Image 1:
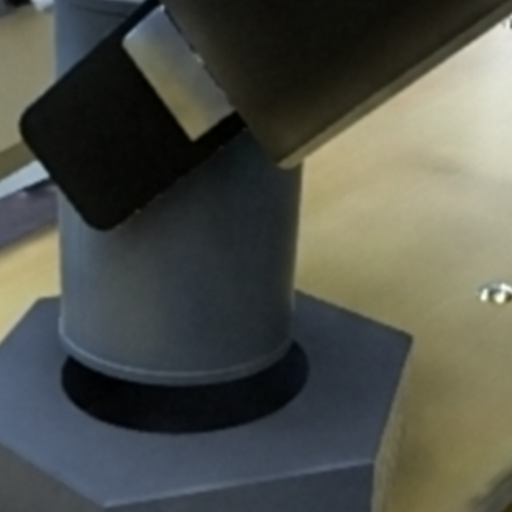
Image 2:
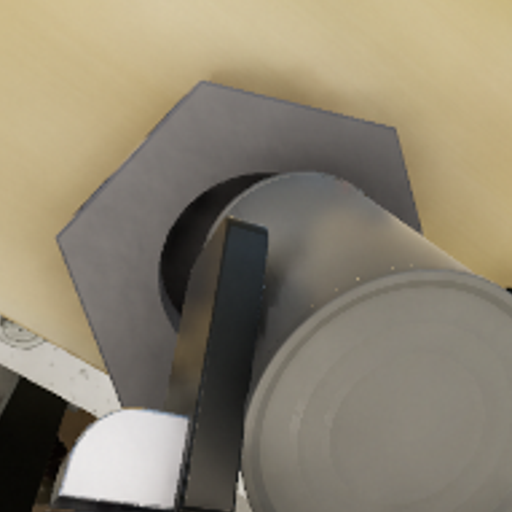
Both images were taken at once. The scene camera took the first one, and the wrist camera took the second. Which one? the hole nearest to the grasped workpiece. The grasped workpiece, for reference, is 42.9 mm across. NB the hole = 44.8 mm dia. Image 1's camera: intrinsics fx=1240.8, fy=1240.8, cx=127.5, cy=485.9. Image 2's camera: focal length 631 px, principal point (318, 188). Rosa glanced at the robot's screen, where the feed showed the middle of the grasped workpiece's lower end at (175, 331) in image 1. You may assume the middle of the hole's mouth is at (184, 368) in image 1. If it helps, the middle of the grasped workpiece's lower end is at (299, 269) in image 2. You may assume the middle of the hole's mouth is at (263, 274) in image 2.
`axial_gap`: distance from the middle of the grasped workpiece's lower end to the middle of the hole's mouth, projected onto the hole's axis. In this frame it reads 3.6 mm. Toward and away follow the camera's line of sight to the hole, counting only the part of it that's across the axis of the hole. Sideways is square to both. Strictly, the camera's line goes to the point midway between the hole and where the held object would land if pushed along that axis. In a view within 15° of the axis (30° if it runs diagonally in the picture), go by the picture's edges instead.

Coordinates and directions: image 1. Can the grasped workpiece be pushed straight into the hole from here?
Not yet. Swing the grasped workpiece's back end 3.5° left, pivoting on its leading end. Shift the grasped workpiece 1.2 mm right and 7.5 mm closer to the camera. Then slide it straight in.
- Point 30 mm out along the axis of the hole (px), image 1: (177, 210)
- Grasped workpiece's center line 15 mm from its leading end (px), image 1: (177, 254)
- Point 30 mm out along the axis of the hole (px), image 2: (286, 323)
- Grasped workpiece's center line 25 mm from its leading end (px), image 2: (331, 315)
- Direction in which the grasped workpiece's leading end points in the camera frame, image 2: [-0.25, -0.21, 0.94]
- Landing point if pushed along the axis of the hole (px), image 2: (296, 264)
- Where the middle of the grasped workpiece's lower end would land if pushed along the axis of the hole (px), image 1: (176, 348)
